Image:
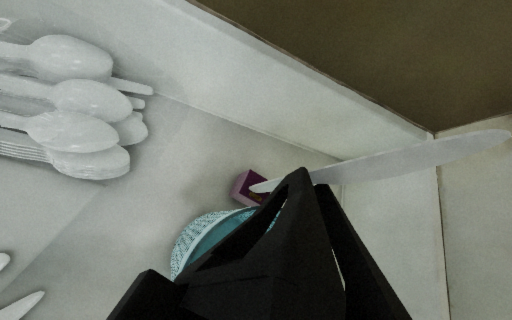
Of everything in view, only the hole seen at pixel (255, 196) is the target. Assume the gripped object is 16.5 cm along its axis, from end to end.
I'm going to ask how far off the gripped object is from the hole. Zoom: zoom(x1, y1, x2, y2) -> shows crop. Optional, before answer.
zoom(210, 110, 310, 210)
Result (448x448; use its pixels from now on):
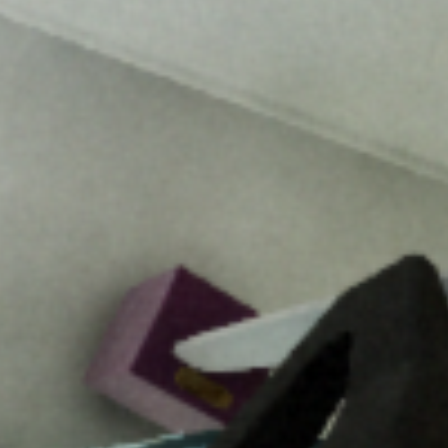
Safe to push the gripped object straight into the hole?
Not yet. Shift the gripped object 6.7 mm down in the image and 2.7 mm farther from the camera. Then slide it straight in.
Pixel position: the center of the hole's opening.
(204, 388)
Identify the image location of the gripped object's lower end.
(188, 358)
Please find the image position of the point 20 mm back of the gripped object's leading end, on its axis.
(228, 351)
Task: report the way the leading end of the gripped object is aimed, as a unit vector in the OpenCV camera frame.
[-0.40, 0.20, 0.89]
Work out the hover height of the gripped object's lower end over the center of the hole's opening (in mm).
0.6
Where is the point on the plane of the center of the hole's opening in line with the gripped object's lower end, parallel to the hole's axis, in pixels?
(187, 359)
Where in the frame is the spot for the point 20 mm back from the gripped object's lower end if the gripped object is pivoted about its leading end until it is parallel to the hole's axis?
(229, 349)
